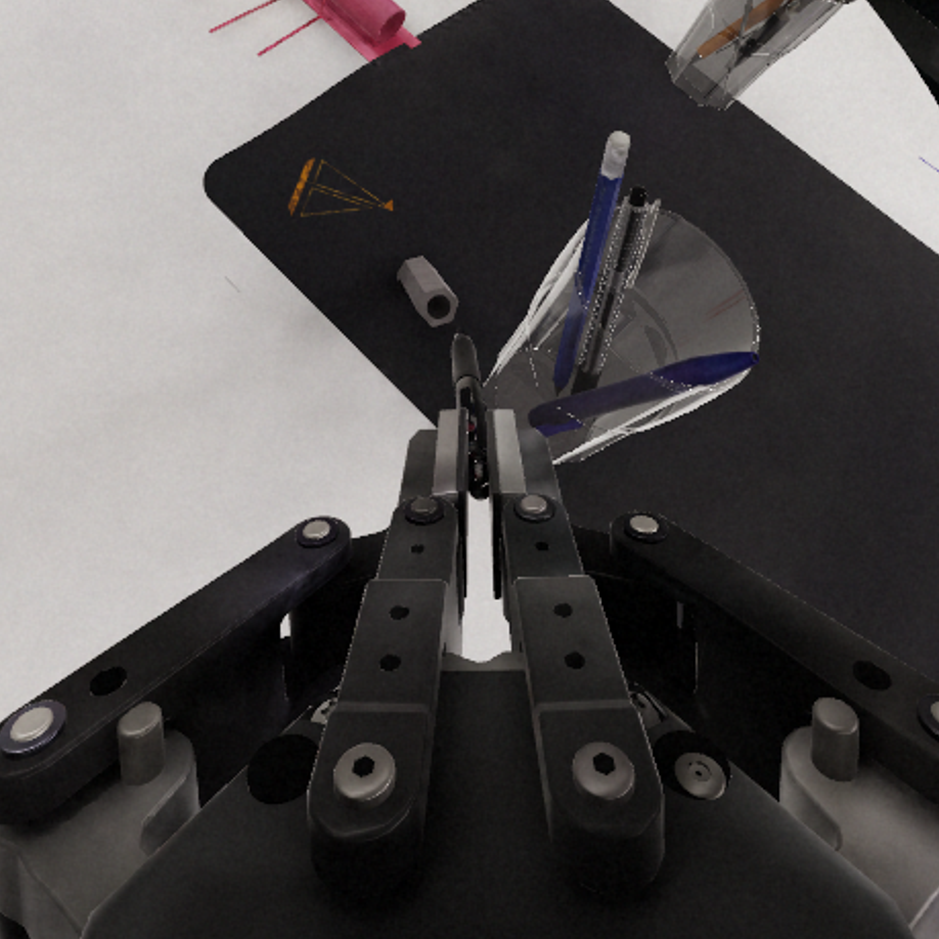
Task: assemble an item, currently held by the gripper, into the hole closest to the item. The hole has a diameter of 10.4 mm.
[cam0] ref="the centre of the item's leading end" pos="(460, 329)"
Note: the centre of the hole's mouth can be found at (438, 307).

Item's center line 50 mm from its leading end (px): (465, 369)
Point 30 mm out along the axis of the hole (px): (453, 329)
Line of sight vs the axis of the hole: 20°
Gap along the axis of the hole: 25.7 mm
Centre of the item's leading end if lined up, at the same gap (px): (451, 326)
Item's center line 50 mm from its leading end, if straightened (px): (493, 377)
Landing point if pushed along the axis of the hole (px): (447, 309)
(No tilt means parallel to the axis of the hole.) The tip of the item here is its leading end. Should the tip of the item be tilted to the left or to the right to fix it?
The tip should be tilted to the left.
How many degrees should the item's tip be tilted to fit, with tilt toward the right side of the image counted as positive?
-11°
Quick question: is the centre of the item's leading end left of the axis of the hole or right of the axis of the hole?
Right
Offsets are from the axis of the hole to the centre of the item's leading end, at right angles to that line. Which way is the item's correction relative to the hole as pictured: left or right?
Left
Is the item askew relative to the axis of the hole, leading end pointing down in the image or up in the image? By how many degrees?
Down, 3°
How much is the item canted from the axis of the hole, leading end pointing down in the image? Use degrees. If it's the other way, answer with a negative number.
3
